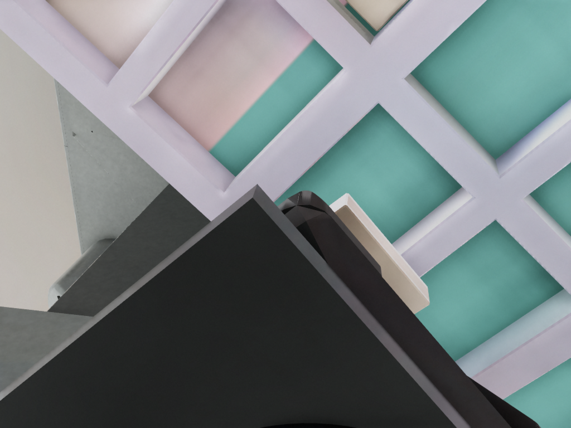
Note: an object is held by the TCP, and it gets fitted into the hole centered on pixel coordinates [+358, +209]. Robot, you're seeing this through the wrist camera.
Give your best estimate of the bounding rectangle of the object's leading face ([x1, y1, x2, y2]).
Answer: [213, 191, 428, 374]
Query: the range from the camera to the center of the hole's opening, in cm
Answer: 20.8 cm
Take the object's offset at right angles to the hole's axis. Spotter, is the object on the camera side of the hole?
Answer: No
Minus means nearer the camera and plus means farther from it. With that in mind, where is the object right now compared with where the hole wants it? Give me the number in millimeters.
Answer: +18.8 mm
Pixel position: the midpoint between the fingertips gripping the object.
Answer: [319, 292]
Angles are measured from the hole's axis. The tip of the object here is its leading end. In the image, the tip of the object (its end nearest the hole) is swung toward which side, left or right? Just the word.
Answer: left
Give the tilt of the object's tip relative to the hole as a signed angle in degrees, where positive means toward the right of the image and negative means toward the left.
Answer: -3°
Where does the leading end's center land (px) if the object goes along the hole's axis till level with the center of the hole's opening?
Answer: [328, 255]
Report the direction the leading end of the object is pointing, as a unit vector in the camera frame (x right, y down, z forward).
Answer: [0.13, -0.37, 0.92]
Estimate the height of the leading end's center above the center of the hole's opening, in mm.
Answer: 21.2
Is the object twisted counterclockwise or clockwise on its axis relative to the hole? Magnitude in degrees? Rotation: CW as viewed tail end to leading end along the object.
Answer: 6° clockwise
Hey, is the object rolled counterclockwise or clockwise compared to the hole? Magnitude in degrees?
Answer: 6° clockwise
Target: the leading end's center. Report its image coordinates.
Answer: [318, 288]
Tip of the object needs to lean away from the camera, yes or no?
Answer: No
